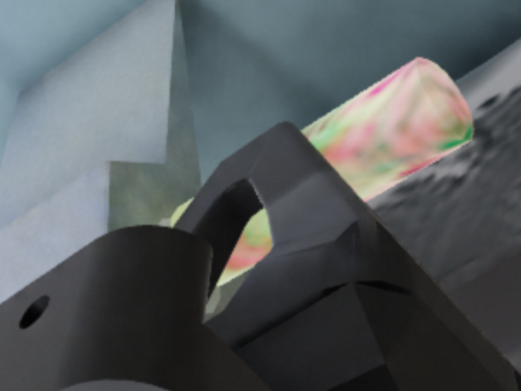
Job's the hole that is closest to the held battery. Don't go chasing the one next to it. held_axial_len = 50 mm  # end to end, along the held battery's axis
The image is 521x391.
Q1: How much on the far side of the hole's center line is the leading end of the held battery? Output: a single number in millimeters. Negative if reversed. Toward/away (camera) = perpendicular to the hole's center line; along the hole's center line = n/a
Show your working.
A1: Leading end at x=194, y=248, hole at x=187, y=265
Gap along the axis ≈ 1.1 mm
Pushed straight in, it lands at x=189, y=251
Its miss has a component of 8.3 px to the far side
Scale that way ≈ 3.27 px/mm
Offset = 8.3 / 3.27 = 2.5 mm
Final answer: 2.5
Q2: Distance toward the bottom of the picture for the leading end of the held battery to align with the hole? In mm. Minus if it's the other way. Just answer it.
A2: 1.6
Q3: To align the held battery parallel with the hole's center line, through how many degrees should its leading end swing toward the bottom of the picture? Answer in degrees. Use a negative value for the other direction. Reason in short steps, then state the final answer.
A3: Leading end at x=194, y=248
50 mm back along its center line: x=450, y=94
If it were straight, that would be at x=451, y=95
The difference has a component of 1.4 px toward the top of the picture
At about 7.09 px/mm, that's 1.4 / 7.09 = 0.2 mm
Its rear end leans asin(0.2 / 50) = 0° that way
Final answer: 0
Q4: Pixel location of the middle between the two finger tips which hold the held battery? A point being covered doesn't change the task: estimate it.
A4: x=288, y=179
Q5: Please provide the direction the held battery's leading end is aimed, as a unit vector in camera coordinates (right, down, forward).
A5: [-0.75, 0.56, 0.36]
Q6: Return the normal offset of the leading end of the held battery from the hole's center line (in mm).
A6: 3.0
